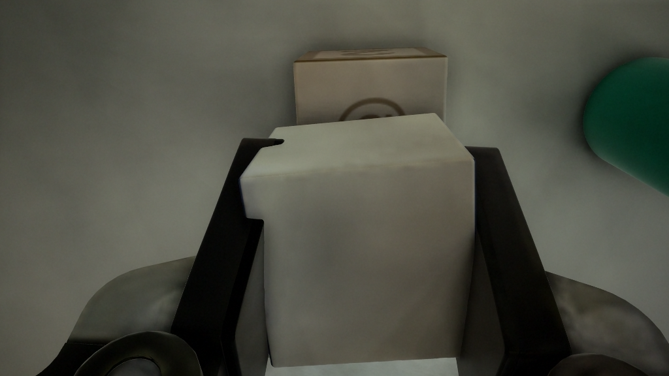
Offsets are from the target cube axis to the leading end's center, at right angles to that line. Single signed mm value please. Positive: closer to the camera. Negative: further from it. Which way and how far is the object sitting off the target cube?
-10.0

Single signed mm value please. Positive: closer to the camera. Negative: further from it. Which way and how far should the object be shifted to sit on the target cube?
10.0

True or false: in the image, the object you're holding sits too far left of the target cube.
True

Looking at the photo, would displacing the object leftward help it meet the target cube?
No

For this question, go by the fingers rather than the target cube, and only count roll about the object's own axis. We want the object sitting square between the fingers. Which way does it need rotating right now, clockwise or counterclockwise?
It needs rotating clockwise, by 7°.

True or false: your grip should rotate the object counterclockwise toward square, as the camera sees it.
False

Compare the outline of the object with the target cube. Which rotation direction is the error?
Counterclockwise
